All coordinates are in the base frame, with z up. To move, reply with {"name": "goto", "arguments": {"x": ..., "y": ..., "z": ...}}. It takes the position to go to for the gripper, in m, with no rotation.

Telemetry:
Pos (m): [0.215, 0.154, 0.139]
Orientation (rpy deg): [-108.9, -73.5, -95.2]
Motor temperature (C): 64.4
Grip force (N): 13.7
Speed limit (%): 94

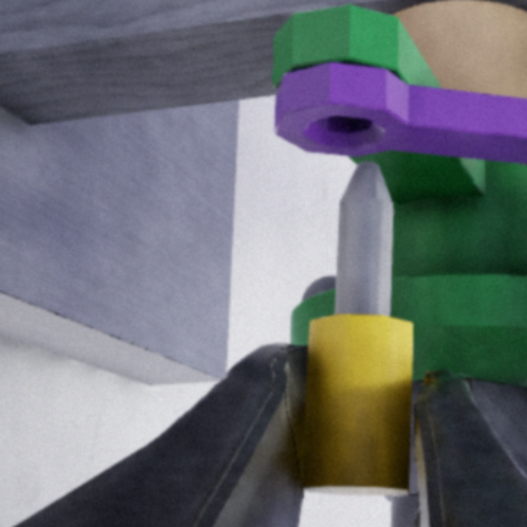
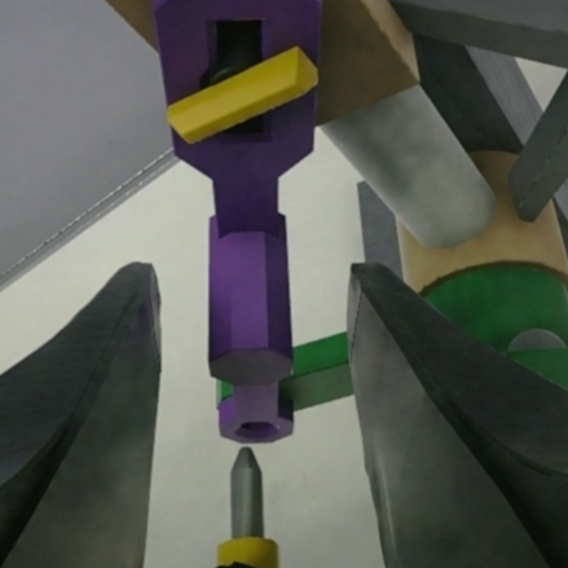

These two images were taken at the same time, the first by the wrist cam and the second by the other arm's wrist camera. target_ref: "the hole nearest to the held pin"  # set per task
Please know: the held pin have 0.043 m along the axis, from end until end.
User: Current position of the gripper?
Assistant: [0.215, 0.154, 0.139]
